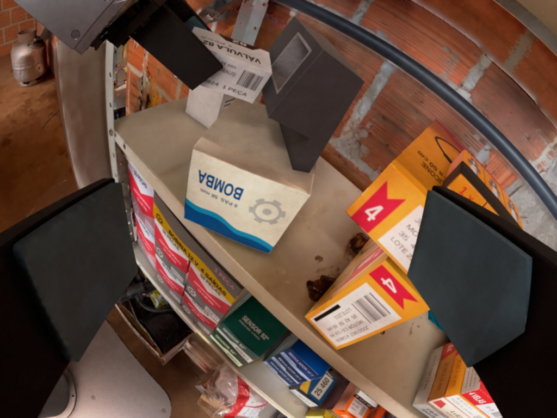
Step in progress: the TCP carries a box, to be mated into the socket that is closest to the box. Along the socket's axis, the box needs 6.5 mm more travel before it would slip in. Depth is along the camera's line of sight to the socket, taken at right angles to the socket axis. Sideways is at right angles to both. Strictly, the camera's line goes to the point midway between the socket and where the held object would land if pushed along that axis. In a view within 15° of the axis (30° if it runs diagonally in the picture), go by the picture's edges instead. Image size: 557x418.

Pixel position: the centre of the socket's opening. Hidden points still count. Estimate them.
(288, 60)
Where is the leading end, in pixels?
(261, 77)
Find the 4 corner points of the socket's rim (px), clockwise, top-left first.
(297, 34), (309, 52), (278, 90), (270, 68)
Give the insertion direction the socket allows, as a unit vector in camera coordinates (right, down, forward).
[0.80, 0.23, 0.55]
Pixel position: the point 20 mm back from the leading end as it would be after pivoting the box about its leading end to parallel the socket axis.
(240, 67)
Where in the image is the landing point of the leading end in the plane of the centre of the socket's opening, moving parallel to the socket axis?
(267, 80)
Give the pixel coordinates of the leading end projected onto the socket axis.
(281, 56)
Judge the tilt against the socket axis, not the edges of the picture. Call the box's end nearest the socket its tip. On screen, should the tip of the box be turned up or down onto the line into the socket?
down
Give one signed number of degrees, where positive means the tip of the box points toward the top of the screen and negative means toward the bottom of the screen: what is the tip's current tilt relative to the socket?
5
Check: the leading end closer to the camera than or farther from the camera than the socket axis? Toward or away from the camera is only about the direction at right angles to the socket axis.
Farther
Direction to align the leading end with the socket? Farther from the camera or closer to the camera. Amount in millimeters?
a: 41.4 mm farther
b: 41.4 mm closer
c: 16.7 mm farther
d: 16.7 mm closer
d
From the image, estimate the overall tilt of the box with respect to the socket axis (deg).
6
